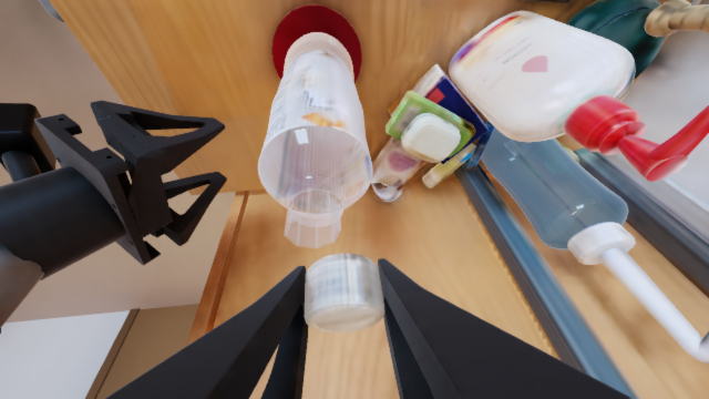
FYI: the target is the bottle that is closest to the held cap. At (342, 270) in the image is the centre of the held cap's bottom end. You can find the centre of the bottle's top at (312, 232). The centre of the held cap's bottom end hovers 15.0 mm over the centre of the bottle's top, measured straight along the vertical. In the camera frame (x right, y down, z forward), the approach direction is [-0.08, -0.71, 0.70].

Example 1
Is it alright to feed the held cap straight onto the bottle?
No. Move the held cap 12.1 mm left and 6.0 mm toward the camera. Then guide it straight on.
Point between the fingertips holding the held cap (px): (343, 275)
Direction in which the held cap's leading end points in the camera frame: [-0.09, -0.71, 0.70]
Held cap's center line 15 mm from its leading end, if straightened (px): (344, 308)
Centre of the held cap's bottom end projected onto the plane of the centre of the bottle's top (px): (340, 240)
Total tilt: 0 degrees
